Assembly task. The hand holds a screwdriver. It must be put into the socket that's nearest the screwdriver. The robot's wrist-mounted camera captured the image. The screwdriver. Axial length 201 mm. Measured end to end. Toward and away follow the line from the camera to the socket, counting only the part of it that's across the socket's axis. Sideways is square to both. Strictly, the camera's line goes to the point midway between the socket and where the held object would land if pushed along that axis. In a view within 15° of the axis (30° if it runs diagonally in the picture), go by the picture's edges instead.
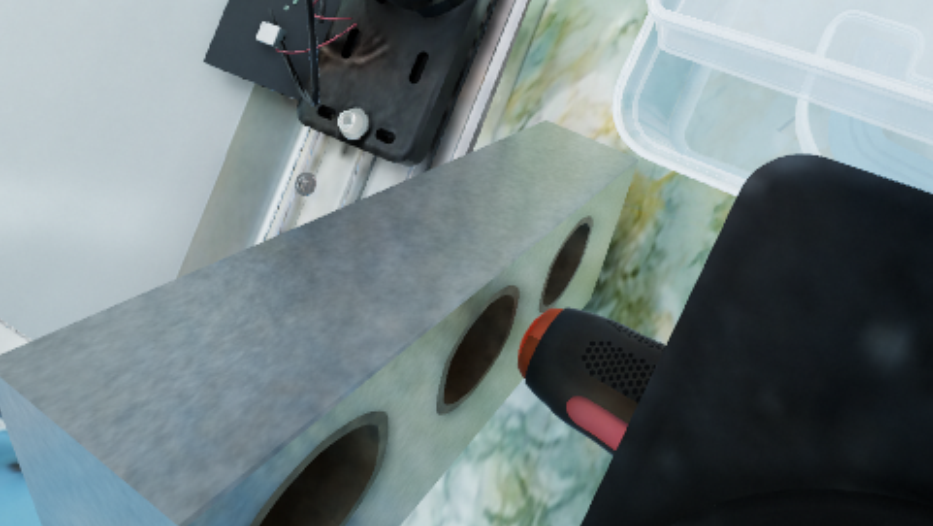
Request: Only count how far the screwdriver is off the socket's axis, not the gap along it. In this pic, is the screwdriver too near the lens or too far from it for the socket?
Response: Too far
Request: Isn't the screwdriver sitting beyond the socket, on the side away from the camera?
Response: Yes
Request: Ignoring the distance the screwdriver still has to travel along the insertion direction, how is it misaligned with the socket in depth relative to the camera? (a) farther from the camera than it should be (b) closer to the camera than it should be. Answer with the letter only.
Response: a
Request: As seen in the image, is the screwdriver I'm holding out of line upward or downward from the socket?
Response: upward
